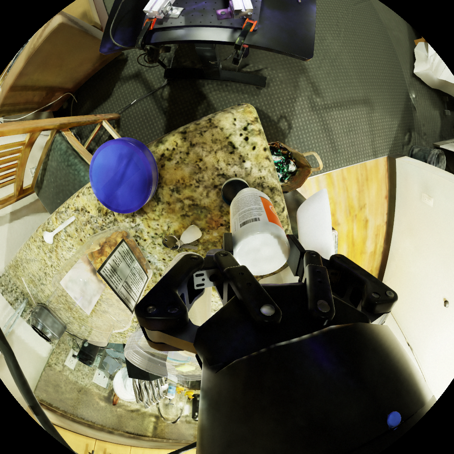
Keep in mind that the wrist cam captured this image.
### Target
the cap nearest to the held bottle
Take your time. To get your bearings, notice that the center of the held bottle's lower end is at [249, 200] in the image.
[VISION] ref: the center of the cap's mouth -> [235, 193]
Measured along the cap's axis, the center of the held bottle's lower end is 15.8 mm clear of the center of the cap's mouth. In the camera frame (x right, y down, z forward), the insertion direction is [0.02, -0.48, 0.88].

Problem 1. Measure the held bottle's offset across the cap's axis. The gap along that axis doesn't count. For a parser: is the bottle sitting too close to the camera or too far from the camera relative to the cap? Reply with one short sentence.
It is too far from the camera.
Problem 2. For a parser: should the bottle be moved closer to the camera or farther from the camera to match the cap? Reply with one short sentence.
It should be moved closer to the camera.
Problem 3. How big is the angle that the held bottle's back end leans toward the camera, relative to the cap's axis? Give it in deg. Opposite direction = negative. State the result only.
-5
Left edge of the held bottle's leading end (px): [235, 203]
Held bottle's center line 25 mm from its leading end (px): [251, 210]
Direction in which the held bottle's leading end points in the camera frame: [0.00, -0.56, 0.83]
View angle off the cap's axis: 19°
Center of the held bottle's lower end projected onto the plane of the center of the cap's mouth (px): [248, 196]
